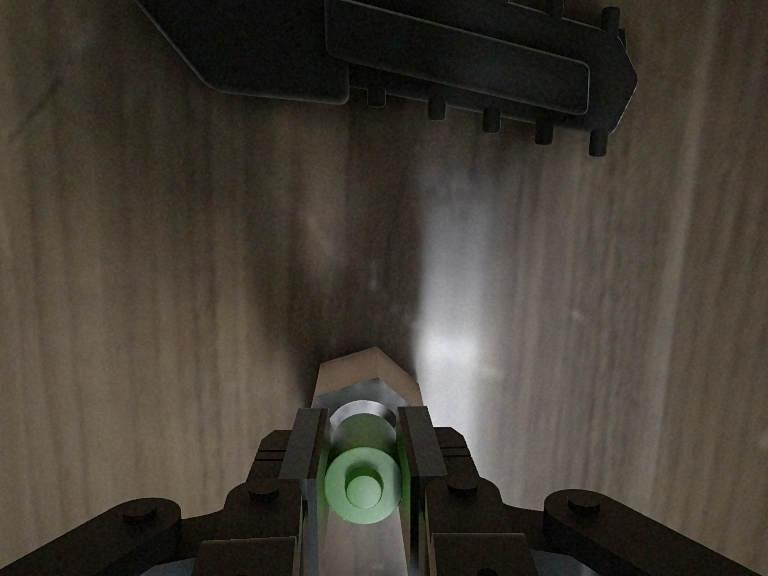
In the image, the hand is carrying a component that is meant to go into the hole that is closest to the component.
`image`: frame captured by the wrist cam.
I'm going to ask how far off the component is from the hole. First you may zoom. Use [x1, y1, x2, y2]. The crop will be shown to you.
[250, 340, 460, 550]
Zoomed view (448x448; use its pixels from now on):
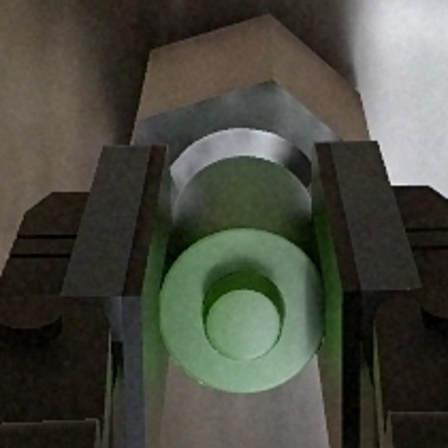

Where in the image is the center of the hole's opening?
[242, 207]

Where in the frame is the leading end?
[243, 225]

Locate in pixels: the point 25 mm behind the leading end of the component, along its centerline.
[243, 313]

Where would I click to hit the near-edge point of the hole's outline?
[242, 128]

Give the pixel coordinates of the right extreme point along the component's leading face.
[316, 225]

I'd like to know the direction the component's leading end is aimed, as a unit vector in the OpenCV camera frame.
[-0.03, -0.10, 0.99]

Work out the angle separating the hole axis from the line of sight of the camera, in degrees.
24°

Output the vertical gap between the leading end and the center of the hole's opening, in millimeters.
3.9 mm

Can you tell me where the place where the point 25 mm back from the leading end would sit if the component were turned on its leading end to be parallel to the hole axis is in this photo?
[243, 339]

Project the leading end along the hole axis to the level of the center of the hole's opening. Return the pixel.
[243, 211]

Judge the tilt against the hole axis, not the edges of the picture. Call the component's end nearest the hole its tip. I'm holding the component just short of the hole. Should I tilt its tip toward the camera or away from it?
Toward the camera.

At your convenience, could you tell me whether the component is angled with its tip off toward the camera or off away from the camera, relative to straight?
Away

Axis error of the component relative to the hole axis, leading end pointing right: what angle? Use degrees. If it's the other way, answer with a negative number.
0
